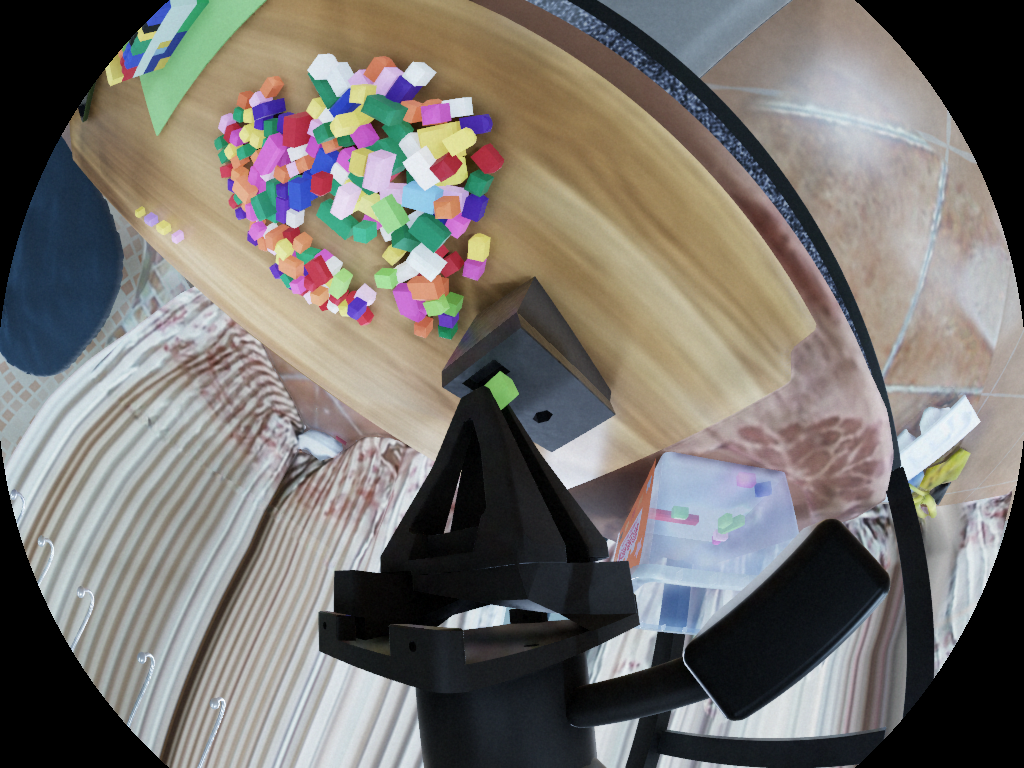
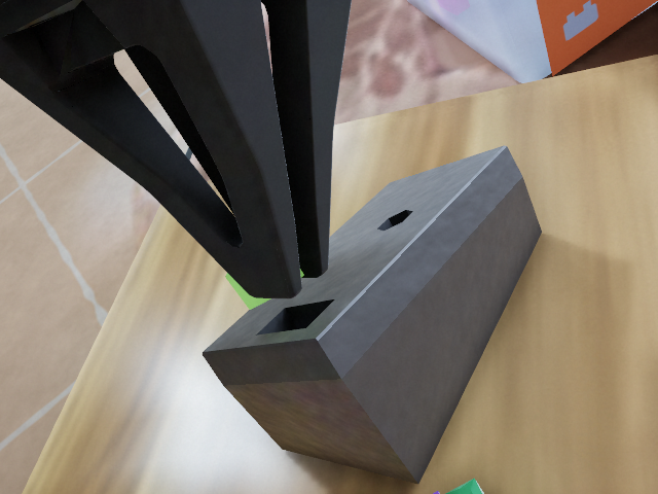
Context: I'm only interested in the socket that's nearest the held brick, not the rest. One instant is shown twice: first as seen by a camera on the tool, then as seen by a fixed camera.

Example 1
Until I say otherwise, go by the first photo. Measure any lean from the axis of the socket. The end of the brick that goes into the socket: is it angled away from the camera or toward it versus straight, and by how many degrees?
Away from the camera, 4°

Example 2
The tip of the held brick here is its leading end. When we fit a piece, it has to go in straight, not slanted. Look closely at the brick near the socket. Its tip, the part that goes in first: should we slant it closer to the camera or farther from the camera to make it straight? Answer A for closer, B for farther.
A

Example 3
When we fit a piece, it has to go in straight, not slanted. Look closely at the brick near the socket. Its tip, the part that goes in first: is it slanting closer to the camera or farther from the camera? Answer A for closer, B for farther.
B

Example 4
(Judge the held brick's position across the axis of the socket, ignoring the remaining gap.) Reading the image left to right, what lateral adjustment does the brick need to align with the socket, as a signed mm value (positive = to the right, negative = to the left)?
-2.0 mm

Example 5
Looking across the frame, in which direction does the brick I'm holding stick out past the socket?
To the right.

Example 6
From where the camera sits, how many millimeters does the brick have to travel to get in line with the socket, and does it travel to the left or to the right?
2.0 mm, to the left

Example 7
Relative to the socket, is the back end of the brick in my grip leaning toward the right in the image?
Yes

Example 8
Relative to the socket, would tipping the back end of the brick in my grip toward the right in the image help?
No

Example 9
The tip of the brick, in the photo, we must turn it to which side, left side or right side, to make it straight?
right
